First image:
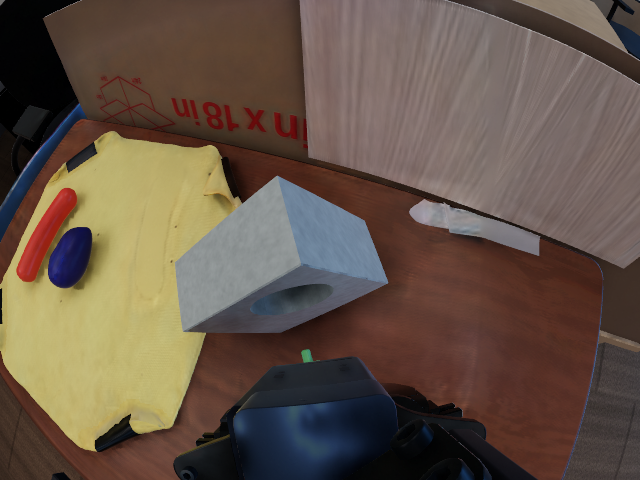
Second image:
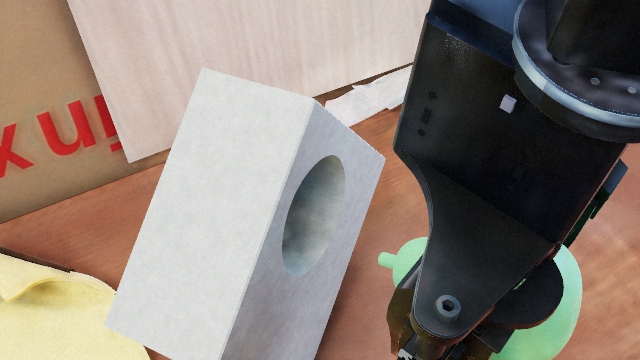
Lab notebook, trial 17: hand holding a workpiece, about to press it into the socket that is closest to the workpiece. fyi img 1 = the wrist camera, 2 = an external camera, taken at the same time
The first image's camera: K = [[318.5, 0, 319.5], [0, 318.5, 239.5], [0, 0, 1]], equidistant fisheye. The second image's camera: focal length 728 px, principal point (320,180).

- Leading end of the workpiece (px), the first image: (305,350)
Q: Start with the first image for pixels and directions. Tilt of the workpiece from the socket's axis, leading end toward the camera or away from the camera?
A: Away
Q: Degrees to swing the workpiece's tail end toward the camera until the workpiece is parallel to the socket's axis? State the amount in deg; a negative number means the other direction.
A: -6
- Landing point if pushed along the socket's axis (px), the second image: (317,235)
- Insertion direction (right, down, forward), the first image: [-0.27, -0.86, 0.43]
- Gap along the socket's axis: 22.8 mm
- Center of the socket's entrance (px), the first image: (292,301)
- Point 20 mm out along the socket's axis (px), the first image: (303,341)
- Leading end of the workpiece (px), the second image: (379,258)
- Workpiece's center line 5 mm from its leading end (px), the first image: (307,359)
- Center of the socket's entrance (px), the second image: (315,216)
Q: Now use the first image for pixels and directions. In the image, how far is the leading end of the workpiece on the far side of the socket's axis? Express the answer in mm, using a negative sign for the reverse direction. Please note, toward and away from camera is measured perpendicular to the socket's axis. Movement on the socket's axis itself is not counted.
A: 8.6
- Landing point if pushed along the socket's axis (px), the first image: (293,306)
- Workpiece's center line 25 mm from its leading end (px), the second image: (454,279)
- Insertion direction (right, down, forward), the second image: [-0.87, -0.28, 0.41]
